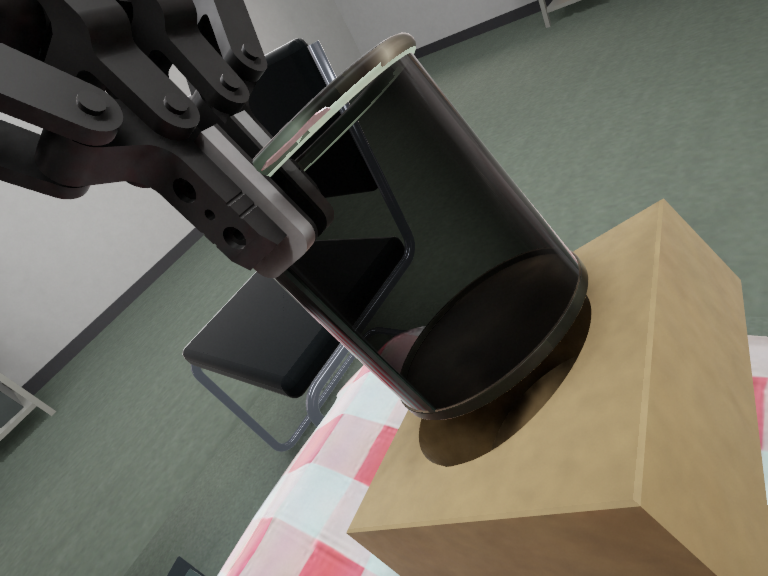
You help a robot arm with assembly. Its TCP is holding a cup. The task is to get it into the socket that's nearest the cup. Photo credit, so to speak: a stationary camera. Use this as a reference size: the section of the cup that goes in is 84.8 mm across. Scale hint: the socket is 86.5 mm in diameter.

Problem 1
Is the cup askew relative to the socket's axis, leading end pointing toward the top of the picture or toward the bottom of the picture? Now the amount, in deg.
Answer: Down, 5°

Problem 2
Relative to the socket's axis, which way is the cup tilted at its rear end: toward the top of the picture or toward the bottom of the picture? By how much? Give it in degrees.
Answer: Up, 5°

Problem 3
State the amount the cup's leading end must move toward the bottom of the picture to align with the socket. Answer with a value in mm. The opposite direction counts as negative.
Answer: 8.2

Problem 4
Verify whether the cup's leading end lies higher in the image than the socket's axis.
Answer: Yes

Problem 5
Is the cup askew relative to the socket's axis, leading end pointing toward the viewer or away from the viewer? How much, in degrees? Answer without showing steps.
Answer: Away, 5°

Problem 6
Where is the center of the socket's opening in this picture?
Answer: (495,368)

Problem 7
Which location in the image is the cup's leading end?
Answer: (486,330)

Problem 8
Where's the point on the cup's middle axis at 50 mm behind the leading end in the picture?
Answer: (399,234)

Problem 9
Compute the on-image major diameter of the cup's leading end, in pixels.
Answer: 226 px

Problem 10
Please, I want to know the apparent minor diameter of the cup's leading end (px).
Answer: 100 px

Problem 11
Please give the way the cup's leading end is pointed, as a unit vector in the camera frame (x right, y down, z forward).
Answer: [0.67, 0.71, 0.22]

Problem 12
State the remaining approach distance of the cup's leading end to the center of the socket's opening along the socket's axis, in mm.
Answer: 12.7 mm

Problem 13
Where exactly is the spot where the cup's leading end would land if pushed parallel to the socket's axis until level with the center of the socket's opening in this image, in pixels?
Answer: (509,352)
